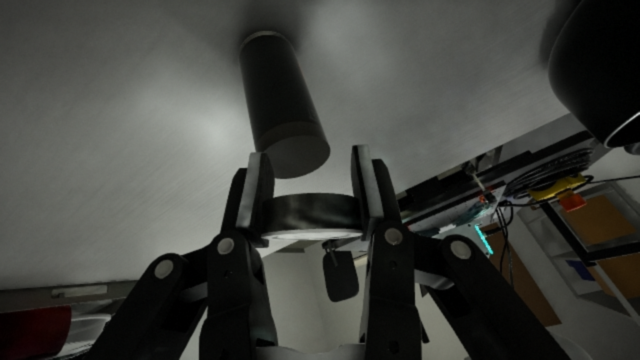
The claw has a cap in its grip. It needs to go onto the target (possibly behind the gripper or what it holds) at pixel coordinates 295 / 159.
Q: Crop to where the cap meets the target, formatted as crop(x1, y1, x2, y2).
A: crop(170, 0, 490, 320)
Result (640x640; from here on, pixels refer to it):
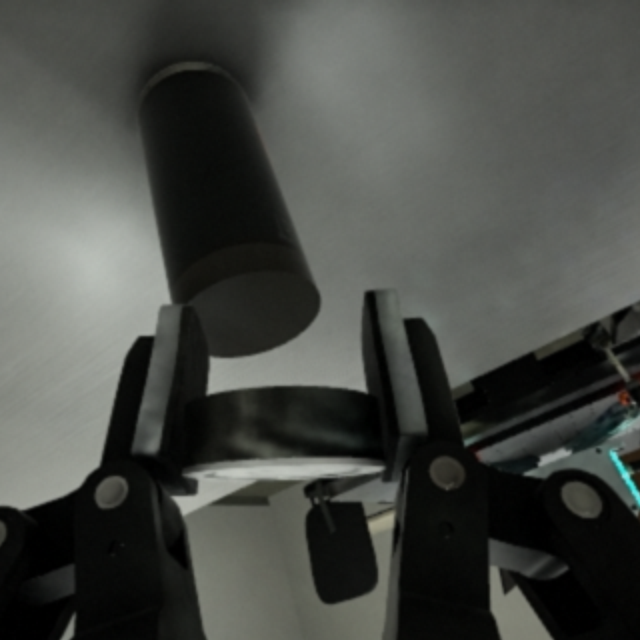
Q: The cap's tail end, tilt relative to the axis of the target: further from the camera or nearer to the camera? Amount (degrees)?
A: further, 9.7°
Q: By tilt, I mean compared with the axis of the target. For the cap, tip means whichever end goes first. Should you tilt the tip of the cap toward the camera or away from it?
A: away
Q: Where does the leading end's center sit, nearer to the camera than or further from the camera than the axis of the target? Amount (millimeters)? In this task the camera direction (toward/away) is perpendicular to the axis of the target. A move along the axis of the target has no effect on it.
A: nearer, 18.5 mm
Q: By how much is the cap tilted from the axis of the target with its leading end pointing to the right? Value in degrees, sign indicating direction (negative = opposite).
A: +14.2
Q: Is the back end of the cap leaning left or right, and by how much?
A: Left, 14.2°
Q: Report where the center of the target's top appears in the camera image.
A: (251, 319)
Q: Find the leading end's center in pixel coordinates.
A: (283, 409)
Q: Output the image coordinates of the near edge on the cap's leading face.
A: (272, 386)
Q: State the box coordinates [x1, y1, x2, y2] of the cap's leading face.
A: [183, 385, 381, 426]
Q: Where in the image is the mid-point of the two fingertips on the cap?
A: (280, 315)
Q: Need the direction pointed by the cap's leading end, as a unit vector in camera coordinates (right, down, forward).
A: [-0.04, -0.95, 0.30]
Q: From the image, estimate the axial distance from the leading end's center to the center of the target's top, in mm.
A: 35.3 mm
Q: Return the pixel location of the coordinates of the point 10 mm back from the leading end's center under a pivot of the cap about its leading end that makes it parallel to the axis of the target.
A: (296, 455)
